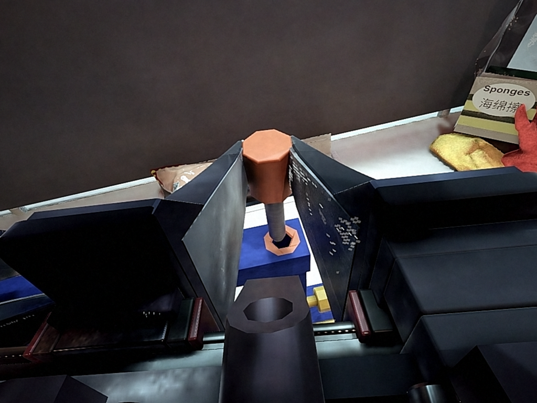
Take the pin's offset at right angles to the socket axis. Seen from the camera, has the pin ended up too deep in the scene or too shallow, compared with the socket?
Too shallow

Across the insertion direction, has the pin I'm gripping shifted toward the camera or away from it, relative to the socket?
It has shifted toward the camera.

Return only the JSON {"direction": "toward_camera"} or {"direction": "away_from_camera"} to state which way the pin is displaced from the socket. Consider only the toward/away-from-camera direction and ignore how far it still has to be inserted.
{"direction": "toward_camera"}

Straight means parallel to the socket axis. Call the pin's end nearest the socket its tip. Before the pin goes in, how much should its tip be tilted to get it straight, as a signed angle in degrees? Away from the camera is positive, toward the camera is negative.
-3°

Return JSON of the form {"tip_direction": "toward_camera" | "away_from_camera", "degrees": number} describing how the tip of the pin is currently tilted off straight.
{"tip_direction": "away_from_camera", "degrees": 3}

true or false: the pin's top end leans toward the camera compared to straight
true

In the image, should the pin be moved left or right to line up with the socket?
Right

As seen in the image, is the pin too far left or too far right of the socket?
Too far left
